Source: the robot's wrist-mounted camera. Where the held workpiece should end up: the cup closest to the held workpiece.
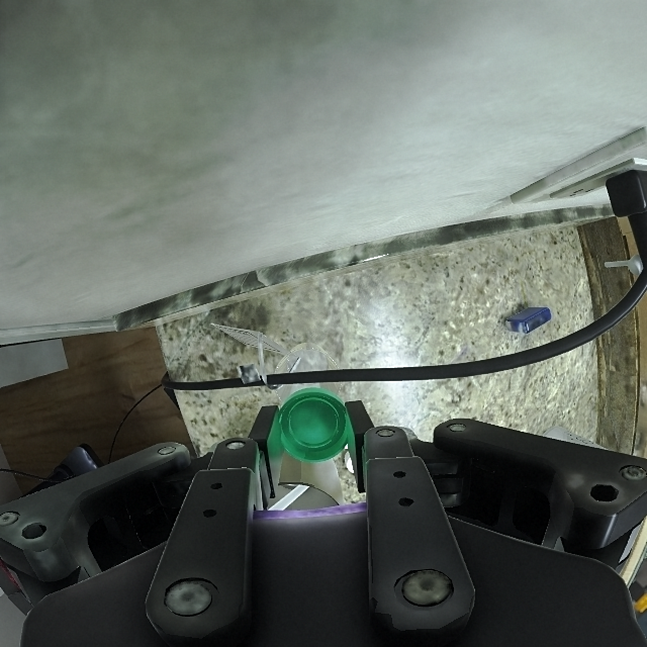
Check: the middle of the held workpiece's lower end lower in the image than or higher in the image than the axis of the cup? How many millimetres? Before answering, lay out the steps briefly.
Leading end at (313, 421), cup at (307, 381)
Gap along the axis ≈ 110.7 mm
Pushed straight in, it lands at (311, 369)
Its miss has a component of 12.1 px up in the image
Scale that way ≈ 1.27 px/mm
Offset = 12.1 / 1.27 = 9.5 mm
Final answer: Higher, 9.5 mm
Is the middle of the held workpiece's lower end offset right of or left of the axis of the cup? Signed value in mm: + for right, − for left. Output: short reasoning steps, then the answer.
Leading end at (313, 421), cup at (307, 381)
Gap along the axis ≈ 110.7 mm
Pushed straight in, it lands at (311, 369)
Its miss has a component of 3.8 px right
Scale that way ≈ 1.31 px/mm
Offset = 3.8 / 1.31 = 2.9 mm
Final answer: +2.9
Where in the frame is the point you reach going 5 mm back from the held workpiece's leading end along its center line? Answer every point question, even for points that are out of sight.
(313, 425)
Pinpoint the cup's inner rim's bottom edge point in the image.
(307, 412)
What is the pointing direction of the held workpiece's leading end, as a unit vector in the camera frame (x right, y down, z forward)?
[-0.03, -0.02, 1.00]
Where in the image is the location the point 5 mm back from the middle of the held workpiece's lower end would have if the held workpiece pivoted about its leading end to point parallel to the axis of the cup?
(313, 425)
